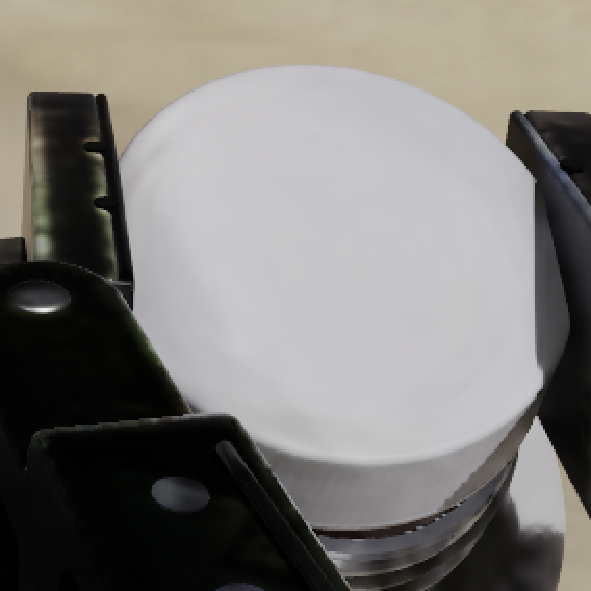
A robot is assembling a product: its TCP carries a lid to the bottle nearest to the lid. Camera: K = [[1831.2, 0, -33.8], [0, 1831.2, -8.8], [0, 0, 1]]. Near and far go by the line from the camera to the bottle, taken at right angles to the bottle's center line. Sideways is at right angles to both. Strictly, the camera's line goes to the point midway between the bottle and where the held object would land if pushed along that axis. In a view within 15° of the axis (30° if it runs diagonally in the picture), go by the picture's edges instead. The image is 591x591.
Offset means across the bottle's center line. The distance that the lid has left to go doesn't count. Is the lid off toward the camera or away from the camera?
toward the camera
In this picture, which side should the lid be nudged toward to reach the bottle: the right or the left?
It should be nudged toward the right.
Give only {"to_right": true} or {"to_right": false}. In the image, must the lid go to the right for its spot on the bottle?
{"to_right": true}
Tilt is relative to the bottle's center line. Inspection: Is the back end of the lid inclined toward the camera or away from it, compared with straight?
The back end is inclined 4.9° away from the camera.
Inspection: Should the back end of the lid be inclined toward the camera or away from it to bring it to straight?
The back end should be inclined 4.9° toward the camera.
